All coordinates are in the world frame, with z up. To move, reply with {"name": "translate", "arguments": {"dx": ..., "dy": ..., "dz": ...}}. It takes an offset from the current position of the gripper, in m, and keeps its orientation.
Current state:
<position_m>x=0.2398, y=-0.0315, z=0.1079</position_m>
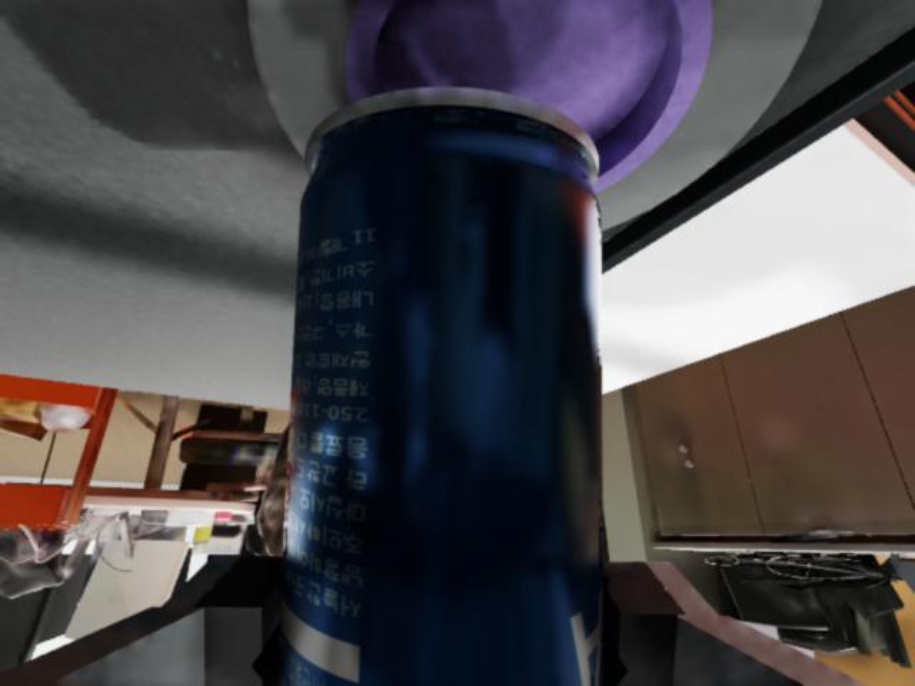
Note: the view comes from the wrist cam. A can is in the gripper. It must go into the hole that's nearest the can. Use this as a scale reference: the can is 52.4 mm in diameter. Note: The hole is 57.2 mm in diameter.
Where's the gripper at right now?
x=0.2398, y=-0.0315, z=0.1079
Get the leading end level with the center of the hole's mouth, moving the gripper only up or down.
{"name": "translate", "arguments": {"dx": 0.0000, "dy": 0.0000, "dz": -0.0158}}
